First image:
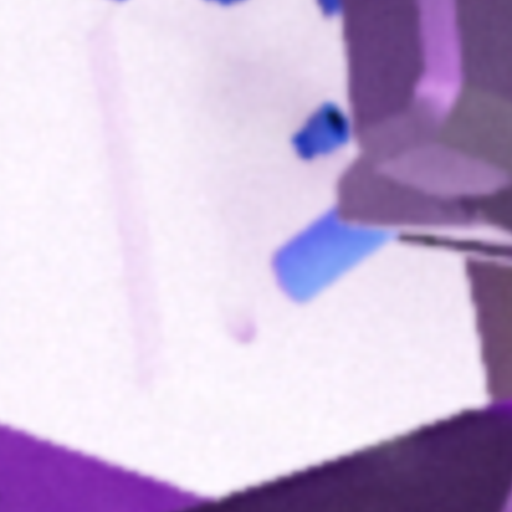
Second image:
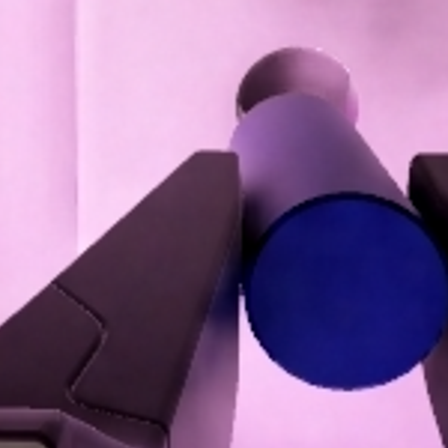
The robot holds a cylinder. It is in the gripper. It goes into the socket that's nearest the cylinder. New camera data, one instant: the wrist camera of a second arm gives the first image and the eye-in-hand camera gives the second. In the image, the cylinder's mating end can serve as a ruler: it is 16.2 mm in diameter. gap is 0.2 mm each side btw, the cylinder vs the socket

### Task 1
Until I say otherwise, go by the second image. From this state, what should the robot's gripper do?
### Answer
Swing the cylinder's back end 3 deg down in the image, pivoting on its leading end. Shift the cylinder 1.6 mm right and 1.1 mm up in the image. Then guide it straight in.
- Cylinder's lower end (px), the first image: (290, 277)
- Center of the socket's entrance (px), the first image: (237, 311)
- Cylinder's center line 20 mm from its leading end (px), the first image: (342, 237)
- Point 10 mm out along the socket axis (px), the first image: (262, 295)
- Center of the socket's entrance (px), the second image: (297, 106)
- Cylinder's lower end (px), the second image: (294, 158)
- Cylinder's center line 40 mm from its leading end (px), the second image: (329, 262)
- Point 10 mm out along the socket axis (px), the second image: (301, 124)
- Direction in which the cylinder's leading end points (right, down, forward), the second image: [0.04, -0.14, 0.99]
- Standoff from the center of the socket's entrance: 22.5 mm
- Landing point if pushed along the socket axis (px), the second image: (285, 114)
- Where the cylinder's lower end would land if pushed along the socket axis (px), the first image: (234, 314)
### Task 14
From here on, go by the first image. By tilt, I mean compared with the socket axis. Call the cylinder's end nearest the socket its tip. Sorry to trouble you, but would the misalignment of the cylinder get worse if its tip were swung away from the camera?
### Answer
No
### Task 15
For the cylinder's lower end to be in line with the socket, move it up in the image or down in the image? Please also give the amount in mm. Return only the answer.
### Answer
Up, 0.2 mm
